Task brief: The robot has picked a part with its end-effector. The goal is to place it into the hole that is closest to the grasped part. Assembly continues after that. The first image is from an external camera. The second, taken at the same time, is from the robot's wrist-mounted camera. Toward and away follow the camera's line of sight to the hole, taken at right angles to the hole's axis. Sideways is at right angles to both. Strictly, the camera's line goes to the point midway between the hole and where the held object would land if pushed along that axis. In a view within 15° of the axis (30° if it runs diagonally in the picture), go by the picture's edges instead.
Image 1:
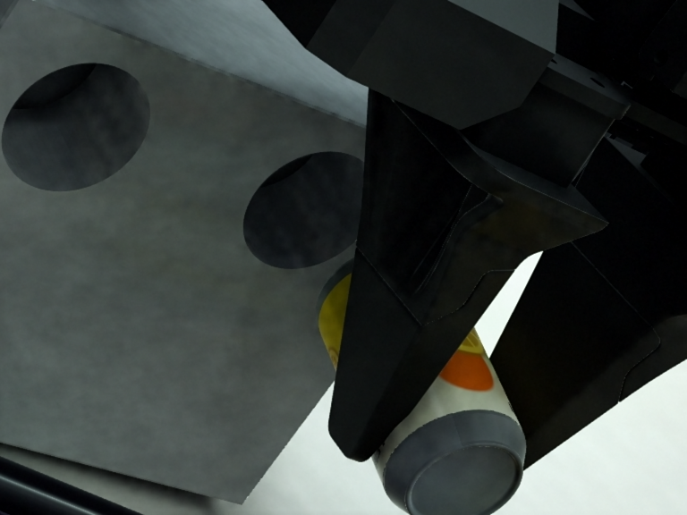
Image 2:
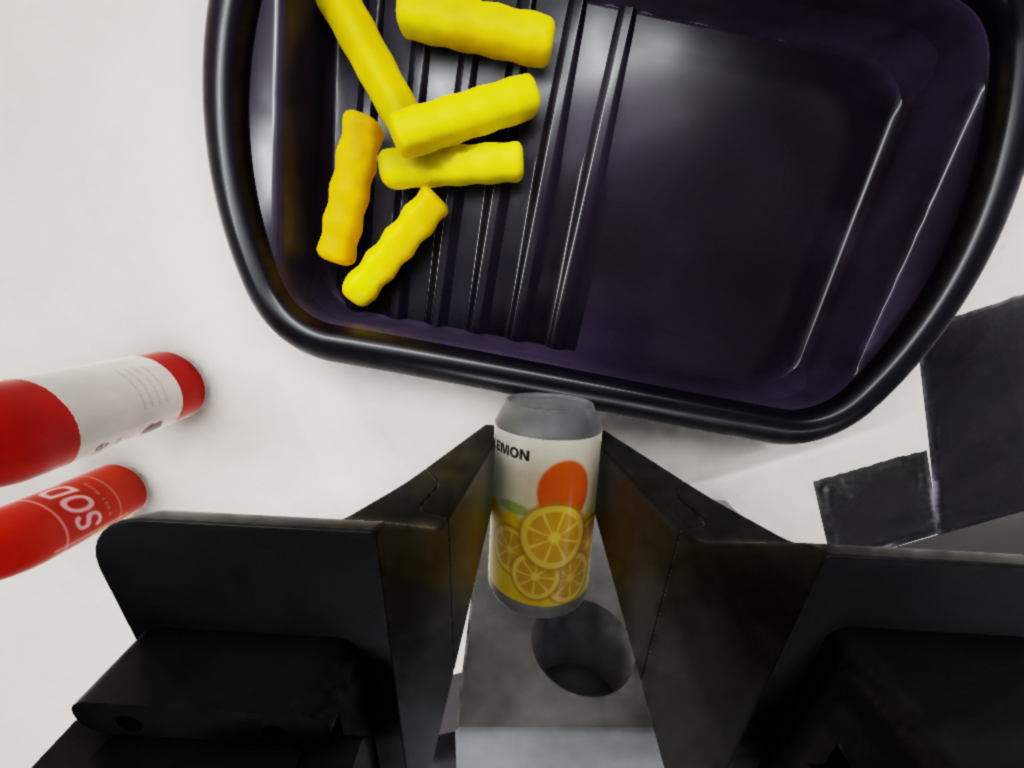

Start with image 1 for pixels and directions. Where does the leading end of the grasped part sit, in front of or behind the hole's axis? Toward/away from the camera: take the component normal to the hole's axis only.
behind

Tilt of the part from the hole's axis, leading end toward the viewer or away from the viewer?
toward

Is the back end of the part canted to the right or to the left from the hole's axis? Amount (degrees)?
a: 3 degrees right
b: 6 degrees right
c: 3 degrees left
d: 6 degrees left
d

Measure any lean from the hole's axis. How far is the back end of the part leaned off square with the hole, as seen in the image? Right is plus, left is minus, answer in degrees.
-6°
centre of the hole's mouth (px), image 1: (311, 211)
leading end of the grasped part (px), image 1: (380, 293)
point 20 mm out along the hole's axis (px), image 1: (348, 271)
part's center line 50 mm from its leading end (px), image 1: (459, 477)
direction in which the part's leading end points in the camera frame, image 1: [-0.28, -0.68, 0.68]
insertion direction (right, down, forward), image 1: [-0.37, -0.60, 0.71]
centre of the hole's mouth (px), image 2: (581, 641)
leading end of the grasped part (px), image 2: (537, 581)
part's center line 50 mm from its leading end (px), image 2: (548, 410)
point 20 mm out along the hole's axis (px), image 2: (586, 584)
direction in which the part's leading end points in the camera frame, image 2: [-0.05, 0.99, 0.15]
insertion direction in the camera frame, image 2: [-0.02, 0.96, 0.26]
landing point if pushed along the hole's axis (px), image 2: (535, 628)
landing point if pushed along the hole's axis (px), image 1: (349, 242)

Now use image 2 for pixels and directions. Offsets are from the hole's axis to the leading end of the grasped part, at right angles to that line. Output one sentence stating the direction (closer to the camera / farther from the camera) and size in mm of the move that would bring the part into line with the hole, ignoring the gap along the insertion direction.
Move it 1.3 mm closer to the camera.

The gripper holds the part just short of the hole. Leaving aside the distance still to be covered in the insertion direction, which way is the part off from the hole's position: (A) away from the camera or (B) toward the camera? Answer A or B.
A

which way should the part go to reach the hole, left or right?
right
